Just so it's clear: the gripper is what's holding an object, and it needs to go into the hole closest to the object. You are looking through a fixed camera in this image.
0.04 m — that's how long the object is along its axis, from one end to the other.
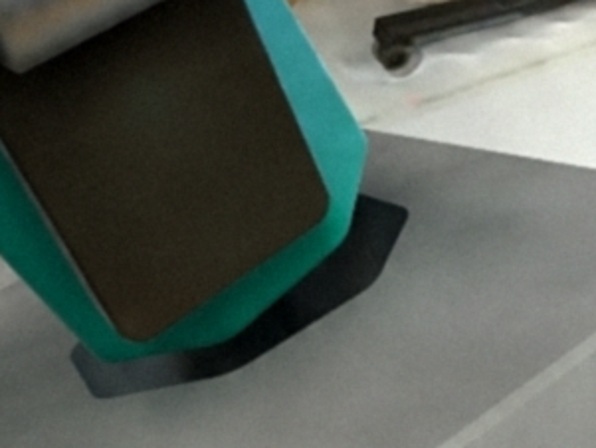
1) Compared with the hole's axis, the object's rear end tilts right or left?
left

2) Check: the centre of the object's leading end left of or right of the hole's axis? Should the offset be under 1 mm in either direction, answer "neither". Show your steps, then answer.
Leading end at [214, 224], hole at [238, 282]
Gap along the axis ≈ 7.4 mm
Pushed straight in, it lands at [241, 279]
Its miss has a component of 4.5 px right
Scale that way ≈ 8.82 px/mm
Offset = 4.5 / 8.82 = 0.5 mm
Answer: neither

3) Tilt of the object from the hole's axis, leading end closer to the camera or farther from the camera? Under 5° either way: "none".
farther

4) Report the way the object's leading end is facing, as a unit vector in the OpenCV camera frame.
[0.44, 0.72, 0.54]
